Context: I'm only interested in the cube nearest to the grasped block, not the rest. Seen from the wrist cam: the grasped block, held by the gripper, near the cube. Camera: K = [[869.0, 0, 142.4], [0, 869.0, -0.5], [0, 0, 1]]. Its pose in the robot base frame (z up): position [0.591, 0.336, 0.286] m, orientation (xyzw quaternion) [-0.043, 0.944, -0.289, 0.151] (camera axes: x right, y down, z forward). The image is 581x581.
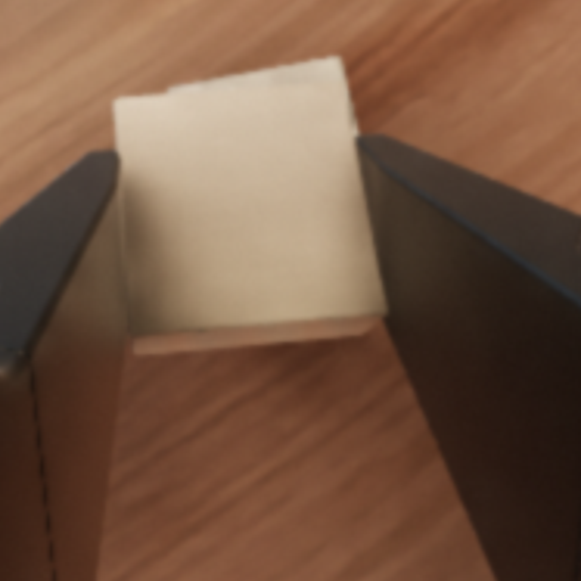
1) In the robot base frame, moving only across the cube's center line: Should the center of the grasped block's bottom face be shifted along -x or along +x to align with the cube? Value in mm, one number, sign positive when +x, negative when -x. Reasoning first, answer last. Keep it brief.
Move right ≈ 8.2 mm, along [-0.89, -0.46, 0.00]
Move to the far side ≈ 14.2 mm, along [0.46, -0.89, 0.00]
x: 8.2 × -0.89 + 14.2 × 0.46 = -0.8 mm
Answer: -0.8
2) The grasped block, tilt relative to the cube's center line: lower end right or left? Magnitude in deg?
11° left
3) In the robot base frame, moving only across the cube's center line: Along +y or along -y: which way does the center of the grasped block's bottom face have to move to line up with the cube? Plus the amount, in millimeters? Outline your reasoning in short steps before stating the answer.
Move right ≈ 8.2 mm, along [-0.89, -0.46, 0.00]
Move to the far side ≈ 14.2 mm, along [0.46, -0.89, 0.00]
y: 8.2 × -0.46 + 14.2 × -0.89 = -16.4 mm
Answer: 16.4 mm -y
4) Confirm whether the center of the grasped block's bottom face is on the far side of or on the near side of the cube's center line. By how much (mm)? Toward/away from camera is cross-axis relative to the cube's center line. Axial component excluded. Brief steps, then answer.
Lower end at [234, 232], cube at [264, 151]
Gap along the axis ≈ 10.4 mm
Pushed straight on, it lands at [248, 258]
Its miss has a component of 92.4 px to the near side
Scale that way ≈ 6.49 px/mm
Offset = 92.4 / 6.49 = 14.2 mm
Answer: 14.2 mm to the near side
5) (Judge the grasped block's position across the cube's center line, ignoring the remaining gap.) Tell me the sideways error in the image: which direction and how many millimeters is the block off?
Left, 8.2 mm
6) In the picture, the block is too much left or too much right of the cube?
Too much left
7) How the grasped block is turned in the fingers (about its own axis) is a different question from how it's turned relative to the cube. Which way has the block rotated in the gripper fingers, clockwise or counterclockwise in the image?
Counterclockwise
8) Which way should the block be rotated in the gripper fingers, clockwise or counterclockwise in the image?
Clockwise
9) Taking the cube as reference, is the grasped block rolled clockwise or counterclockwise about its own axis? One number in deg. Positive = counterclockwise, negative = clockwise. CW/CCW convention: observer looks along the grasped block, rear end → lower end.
0
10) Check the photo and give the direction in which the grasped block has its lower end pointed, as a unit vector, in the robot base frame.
[0.24, -0.07, -0.97]
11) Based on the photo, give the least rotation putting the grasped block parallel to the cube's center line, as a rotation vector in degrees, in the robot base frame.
[4, 14, 0]
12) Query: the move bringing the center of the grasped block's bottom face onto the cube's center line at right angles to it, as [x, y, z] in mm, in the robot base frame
[-0.7, -16.4, 0.0]
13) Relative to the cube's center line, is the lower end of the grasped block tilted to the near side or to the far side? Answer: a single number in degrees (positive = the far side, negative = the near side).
10
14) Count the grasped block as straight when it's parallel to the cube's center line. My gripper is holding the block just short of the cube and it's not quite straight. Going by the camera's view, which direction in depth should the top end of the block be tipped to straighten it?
Away from the camera
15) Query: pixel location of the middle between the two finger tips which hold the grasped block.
[223, 185]
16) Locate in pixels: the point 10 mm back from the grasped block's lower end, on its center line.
[239, 211]
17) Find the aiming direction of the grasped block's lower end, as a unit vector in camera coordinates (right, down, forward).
[0.03, 0.49, 0.87]
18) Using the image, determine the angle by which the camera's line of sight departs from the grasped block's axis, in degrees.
15
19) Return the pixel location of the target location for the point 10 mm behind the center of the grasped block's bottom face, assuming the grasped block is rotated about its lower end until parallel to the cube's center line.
[220, 203]
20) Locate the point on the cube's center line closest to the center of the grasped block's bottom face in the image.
[253, 120]
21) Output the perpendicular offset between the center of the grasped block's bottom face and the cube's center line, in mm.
16.4
